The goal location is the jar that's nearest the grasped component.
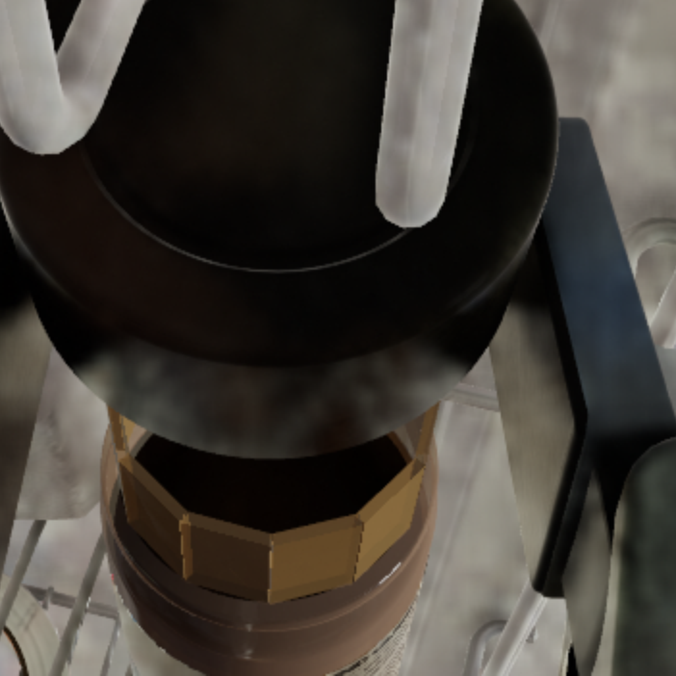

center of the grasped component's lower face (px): [273, 220]
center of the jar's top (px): [272, 385]
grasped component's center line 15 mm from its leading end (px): [277, 124]
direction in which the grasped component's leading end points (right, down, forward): [-0.04, 0.51, 0.86]
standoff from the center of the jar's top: 37 mm
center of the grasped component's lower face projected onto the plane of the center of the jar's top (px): [267, 421]
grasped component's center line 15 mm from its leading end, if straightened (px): [276, 103]
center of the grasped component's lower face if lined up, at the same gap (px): [280, 180]
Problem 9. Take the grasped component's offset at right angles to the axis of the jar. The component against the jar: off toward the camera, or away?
toward the camera
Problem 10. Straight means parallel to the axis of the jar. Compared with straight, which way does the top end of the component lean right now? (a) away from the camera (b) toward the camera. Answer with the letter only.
b
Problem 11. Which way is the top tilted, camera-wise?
Toward the camera.
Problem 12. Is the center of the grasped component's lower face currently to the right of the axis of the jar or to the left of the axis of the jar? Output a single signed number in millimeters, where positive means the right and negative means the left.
0
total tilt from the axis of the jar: 8 degrees
